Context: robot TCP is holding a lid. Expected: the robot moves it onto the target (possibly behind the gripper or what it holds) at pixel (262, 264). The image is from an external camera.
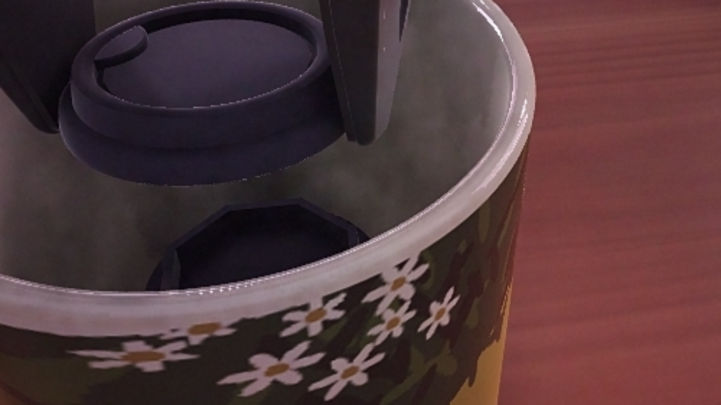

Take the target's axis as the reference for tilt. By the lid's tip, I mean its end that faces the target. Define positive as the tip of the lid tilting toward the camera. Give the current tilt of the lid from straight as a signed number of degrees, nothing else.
5
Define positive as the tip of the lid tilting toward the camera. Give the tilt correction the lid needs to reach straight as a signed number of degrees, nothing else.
-5
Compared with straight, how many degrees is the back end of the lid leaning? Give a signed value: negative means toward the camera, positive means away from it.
+5°
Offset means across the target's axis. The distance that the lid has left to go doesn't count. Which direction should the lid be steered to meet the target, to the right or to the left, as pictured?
It should be steered to the right.
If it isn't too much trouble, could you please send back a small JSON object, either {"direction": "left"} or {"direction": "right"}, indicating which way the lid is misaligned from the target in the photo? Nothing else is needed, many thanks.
{"direction": "left"}
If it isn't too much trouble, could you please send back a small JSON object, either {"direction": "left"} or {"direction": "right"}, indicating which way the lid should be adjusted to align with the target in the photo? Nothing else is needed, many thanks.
{"direction": "right"}
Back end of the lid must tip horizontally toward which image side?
Left
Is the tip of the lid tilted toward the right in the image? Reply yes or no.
no
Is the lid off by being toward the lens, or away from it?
Toward the lens, 2.3 mm.
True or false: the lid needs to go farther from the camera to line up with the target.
True
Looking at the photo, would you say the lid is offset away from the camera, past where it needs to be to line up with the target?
No
